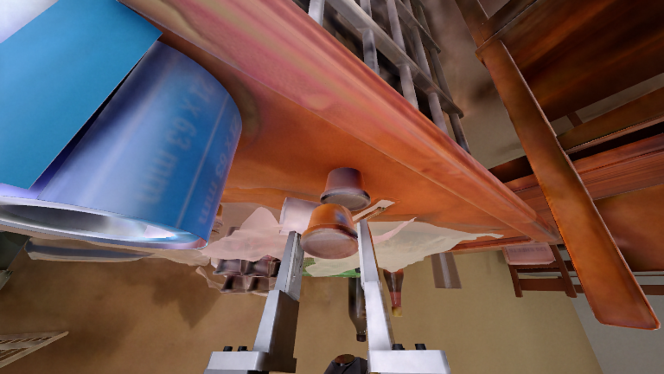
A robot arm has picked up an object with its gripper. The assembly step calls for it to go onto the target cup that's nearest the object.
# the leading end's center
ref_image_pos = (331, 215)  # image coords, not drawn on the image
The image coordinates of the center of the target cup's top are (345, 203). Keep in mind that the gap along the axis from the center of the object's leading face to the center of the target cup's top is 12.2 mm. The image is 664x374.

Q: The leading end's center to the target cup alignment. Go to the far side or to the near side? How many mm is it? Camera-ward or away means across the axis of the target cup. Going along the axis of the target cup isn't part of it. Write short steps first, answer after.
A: Leading end at (331, 215), target cup at (345, 203)
Gap along the axis ≈ 12.2 mm
Pushed straight on, it lands at (332, 200)
Its miss has a component of 2.8 px to the near side
Scale that way ≈ 0.48 px/mm
Offset = 2.8 / 0.48 = 5.8 mm
Answer: Far side, 5.8 mm

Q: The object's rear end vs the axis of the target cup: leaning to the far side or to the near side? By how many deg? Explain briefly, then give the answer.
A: If it were straight, the object would be seen about 71° from end-on
It's seen about 54° from end-on
Its rear end leans 71 - 54 = 17° to the near side, so its leading end points to the far side
Answer: Near side, 17 deg

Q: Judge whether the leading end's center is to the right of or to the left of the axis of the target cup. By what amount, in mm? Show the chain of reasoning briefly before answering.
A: Leading end at (331, 215), target cup at (345, 203)
Gap along the axis ≈ 12.2 mm
Pushed straight on, it lands at (332, 200)
Its miss has a component of 13.2 px left
Scale that way ≈ 1.25 px/mm
Offset = 13.2 / 1.25 = 10.6 mm
Answer: Left, 10.6 mm
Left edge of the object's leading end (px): (311, 215)
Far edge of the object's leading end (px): (331, 226)
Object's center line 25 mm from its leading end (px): (330, 245)
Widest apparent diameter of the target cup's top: 51 px
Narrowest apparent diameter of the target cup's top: 19 px
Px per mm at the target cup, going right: 1.2
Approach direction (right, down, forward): [0.03, -0.89, 0.45]
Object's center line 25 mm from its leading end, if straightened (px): (330, 249)
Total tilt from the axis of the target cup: 17 deg
